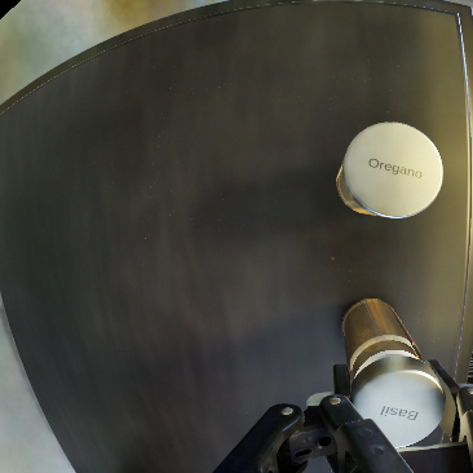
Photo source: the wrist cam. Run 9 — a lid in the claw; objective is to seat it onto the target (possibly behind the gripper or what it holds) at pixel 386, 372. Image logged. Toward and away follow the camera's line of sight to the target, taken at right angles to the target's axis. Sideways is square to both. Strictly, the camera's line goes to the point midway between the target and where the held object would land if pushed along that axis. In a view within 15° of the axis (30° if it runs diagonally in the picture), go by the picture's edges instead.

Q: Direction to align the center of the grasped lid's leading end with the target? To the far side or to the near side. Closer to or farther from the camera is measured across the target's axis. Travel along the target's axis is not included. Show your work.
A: Leading end at (393,395), target at (386,372)
Gap along the axis ≈ 28.9 mm
Pushed straight on, it lands at (383,367)
Its miss has a component of 6.1 px to the near side
Scale that way ≈ 1.54 px/mm
Offset = 6.1 / 1.54 = 4.0 mm
Answer: Far side
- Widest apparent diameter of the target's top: 75 px
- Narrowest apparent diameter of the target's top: 64 px
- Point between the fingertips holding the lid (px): (385,376)
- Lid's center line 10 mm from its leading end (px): (397,408)
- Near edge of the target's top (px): (375,339)
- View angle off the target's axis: 31°
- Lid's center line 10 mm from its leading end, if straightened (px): (397,407)
